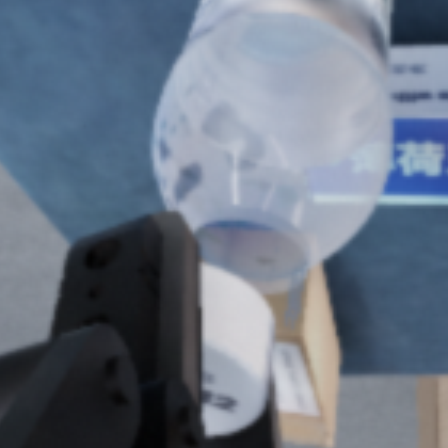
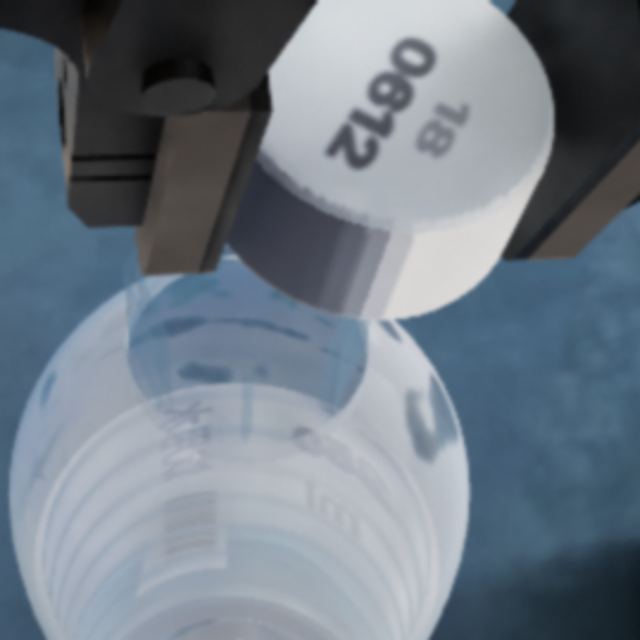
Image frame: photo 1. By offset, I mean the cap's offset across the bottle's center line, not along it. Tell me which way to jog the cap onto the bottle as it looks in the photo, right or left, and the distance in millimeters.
Right, 7.8 millimeters
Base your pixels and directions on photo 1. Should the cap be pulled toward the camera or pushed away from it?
pushed
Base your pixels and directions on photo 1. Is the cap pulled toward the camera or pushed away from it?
pulled
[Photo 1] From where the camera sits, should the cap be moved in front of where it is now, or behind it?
behind
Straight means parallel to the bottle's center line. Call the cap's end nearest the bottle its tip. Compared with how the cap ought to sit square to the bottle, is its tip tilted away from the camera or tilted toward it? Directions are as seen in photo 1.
Away from the camera
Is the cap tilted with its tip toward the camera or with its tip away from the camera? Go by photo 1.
It's tilted 7° with its tip away from the camera.
